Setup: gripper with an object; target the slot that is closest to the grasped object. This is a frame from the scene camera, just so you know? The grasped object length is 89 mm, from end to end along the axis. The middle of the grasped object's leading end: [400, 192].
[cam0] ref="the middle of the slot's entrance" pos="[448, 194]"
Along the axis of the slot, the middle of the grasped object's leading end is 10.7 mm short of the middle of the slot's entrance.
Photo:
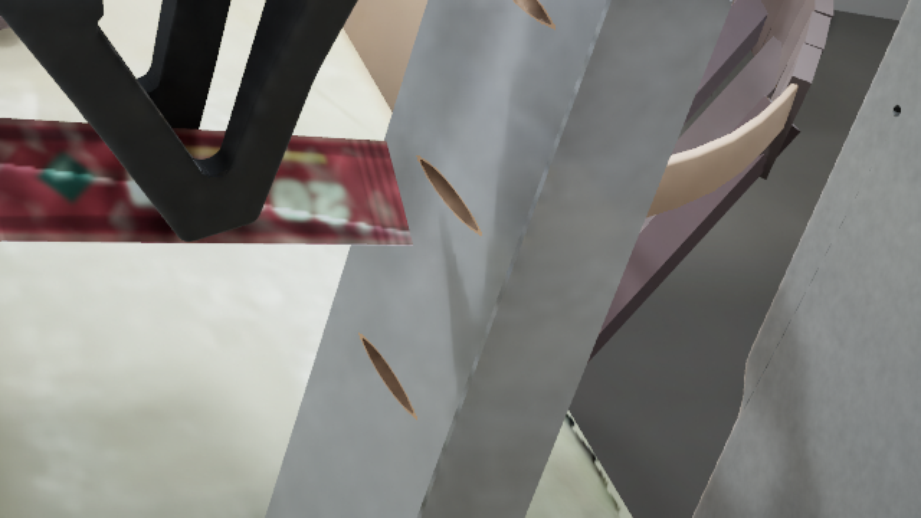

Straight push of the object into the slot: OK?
Yes. It's lined up and straight, so push it straight in.
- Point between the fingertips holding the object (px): [187, 191]
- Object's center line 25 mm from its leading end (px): [284, 188]
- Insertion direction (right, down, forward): [0.85, 0.00, 0.52]
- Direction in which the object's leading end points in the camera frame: [0.85, 0.01, 0.53]
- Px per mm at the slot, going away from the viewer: 2.6
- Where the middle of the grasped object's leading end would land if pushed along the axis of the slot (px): [448, 193]
